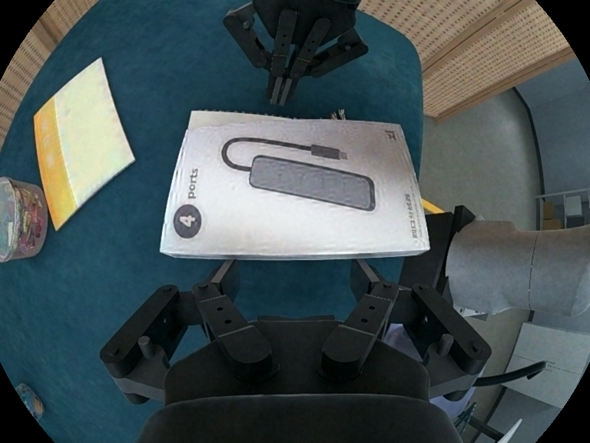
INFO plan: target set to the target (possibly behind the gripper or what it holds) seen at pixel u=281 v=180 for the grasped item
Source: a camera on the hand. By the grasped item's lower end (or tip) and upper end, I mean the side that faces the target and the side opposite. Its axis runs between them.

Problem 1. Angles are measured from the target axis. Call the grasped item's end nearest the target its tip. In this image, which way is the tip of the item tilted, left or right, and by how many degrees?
Right, 15 degrees
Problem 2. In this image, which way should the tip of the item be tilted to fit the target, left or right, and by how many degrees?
Left, 15 degrees
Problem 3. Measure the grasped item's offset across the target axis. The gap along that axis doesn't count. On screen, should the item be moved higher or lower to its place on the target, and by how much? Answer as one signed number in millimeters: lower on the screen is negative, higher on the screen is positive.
+19.7 mm
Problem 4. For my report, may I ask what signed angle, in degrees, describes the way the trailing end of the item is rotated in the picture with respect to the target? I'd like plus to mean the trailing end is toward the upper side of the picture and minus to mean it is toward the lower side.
+15°
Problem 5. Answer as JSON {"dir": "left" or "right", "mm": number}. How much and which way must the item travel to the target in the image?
{"dir": "left", "mm": 1.7}
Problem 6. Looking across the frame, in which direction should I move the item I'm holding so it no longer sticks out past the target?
To the left.
